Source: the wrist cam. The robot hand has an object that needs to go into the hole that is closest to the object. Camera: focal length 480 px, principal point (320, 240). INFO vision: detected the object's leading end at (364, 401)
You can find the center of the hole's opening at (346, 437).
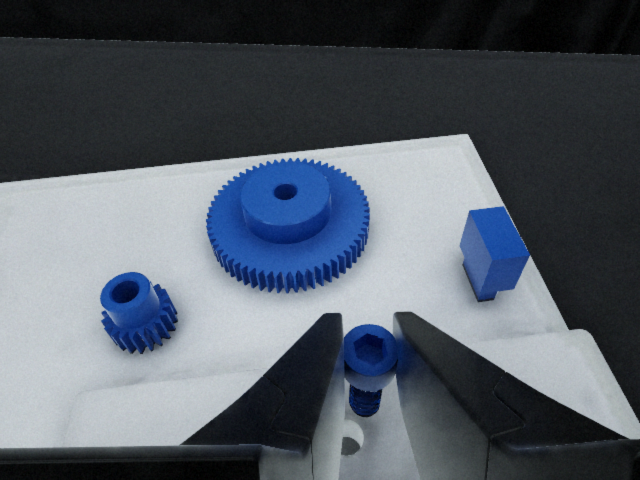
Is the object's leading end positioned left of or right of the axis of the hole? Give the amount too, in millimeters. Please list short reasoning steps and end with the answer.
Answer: Bottom at (364, 401), hole at (346, 437)
Gap along the axis ≈ 8.0 mm
Pushed straight in, it lands at (363, 413)
Its miss has a component of 16.6 px right
Scale that way ≈ 3.81 px/mm
Offset = 16.6 / 3.81 = 4.4 mm
Answer: right, 4.4 mm

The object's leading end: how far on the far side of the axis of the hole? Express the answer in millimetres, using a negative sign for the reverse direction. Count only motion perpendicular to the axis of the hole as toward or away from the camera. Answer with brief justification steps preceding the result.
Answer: Bottom at (364, 401), hole at (346, 437)
Gap along the axis ≈ 8.0 mm
Pushed straight in, it lands at (363, 413)
Its miss has a component of 24.7 px farther from the camera
Scale that way ≈ 3.83 px/mm
Offset = 24.7 / 3.83 = 6.4 mm
Answer: 6.4
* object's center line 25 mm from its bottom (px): (369, 354)
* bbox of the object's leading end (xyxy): [348, 387, 380, 417]
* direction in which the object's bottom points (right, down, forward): [0.03, 0.66, 0.75]
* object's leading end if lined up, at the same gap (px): (346, 426)
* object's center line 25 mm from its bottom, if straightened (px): (367, 356)
